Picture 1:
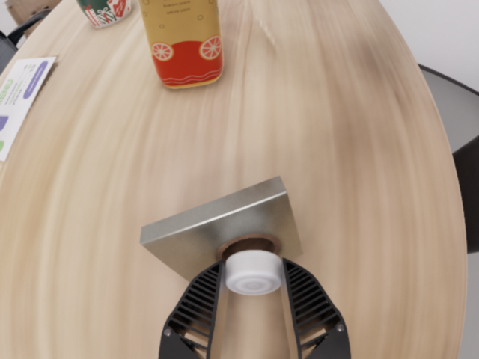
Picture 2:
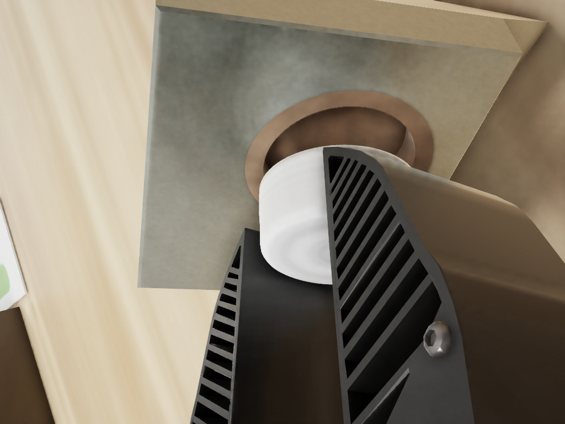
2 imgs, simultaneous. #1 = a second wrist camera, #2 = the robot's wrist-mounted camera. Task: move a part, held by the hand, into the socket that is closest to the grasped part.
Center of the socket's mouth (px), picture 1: (248, 253)
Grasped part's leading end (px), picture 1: (253, 264)
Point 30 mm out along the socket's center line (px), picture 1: (259, 299)
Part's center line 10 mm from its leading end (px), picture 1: (253, 280)
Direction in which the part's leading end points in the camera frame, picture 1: [0.02, -0.64, 0.77]
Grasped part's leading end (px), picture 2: (338, 192)
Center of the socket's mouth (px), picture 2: (339, 165)
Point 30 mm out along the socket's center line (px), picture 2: (365, 285)
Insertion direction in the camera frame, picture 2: [-0.10, -0.76, 0.64]
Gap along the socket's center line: 9 mm
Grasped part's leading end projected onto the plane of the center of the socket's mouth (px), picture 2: (331, 159)
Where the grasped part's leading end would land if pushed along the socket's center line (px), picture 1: (250, 250)

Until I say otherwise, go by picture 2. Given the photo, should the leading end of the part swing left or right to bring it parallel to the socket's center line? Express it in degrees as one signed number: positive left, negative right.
8.1

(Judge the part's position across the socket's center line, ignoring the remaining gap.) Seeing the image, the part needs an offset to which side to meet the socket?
The right

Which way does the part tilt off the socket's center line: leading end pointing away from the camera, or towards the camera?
Towards

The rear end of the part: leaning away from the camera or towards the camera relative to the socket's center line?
Away

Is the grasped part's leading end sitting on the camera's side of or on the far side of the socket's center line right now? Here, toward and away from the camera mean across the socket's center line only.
Camera's side

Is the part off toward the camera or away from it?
toward
